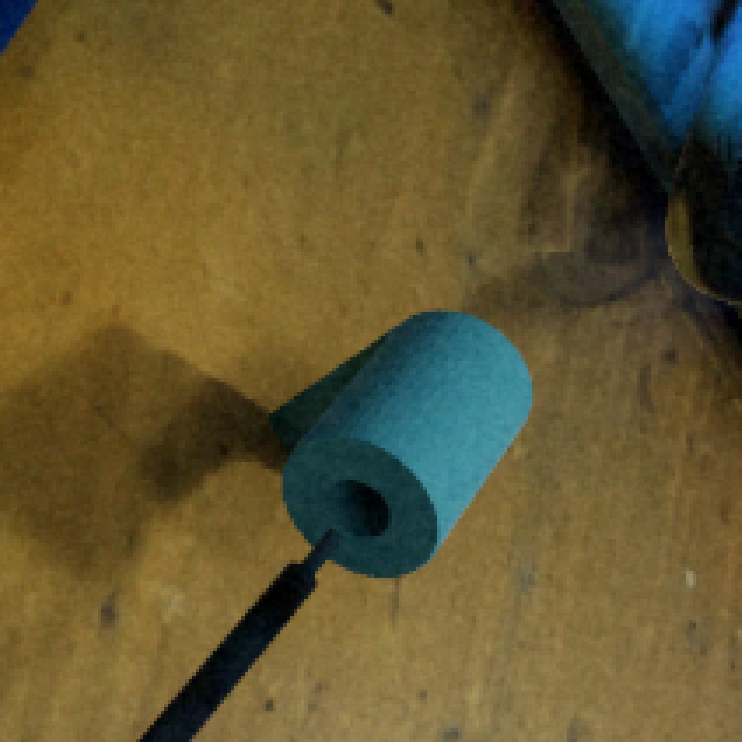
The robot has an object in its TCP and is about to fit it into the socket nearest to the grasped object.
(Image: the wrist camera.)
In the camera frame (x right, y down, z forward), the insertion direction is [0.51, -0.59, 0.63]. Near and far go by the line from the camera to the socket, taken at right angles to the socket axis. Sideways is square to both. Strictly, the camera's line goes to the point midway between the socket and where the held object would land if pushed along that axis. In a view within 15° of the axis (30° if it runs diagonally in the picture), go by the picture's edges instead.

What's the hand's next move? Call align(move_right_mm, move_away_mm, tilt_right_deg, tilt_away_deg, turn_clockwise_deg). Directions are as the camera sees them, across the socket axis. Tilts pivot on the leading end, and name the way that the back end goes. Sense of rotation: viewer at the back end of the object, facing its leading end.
align(0.3, -0.2, 1, -1, 0)
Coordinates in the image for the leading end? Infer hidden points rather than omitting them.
(334, 536)
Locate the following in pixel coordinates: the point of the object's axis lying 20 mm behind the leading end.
(259, 629)
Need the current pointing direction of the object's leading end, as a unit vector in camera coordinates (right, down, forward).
[0.53, -0.58, 0.62]
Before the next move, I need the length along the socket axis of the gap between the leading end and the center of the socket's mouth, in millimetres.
6.5
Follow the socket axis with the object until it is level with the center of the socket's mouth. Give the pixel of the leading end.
(356, 507)
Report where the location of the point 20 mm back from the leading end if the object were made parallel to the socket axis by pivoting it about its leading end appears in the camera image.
(262, 630)
